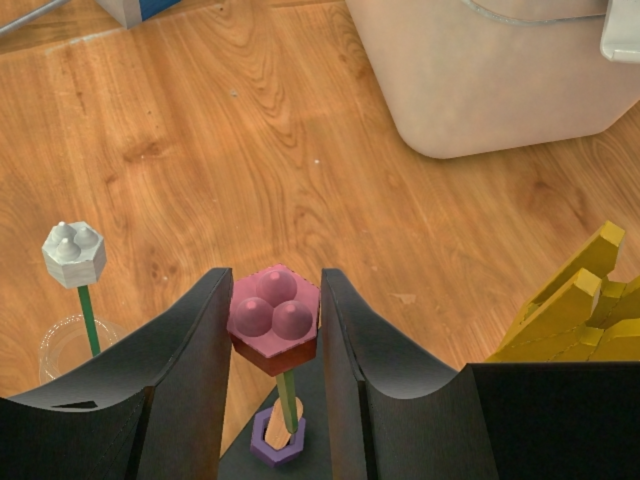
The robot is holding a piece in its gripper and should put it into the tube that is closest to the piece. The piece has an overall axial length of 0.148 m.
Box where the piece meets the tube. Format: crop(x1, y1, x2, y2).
crop(240, 370, 350, 480)
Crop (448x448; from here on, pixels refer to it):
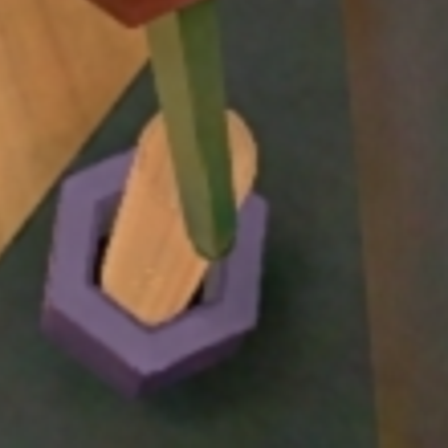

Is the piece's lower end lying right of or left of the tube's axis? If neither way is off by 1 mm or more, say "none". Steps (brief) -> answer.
Bottom at x=214, y=242, tube at x=197, y=158
Gap along the axis ≈ 2.1 mm
Pushed straight in, it lands at x=212, y=246
Its miss has a component of 17.3 px right
Scale that way ≈ 9.51 px/mm
Offset = 17.3 / 9.51 = 1.8 mm
Answer: right

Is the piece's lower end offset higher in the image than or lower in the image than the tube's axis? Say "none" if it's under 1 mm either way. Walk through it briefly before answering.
Bottom at x=214, y=242, tube at x=197, y=158
Gap along the axis ≈ 2.1 mm
Pushed straight in, it lands at x=212, y=246
Its miss has a component of 86.9 px down in the image
Scale that way ≈ 9.77 px/mm
Offset = 86.9 / 9.77 = 8.9 mm
Answer: lower

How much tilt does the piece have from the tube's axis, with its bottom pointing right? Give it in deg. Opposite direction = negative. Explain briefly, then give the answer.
Bottom at x=214, y=242
50 mm back along its center line: x=197, y=134
If it were straight, that would be at x=270, y=133
The difference has a component of 72.6 px left
At about 11.66 px/mm, that's 72.6 / 11.66 = 6.2 mm
Its top leans asin(6.2 / 50) = 7° that way, so its bottom points right
Answer: 7

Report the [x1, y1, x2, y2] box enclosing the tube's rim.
[147, 108, 247, 210]

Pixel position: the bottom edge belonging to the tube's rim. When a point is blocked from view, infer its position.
x=195, y=210

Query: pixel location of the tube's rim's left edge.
x=146, y=157

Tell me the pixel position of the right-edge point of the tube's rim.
x=247, y=160
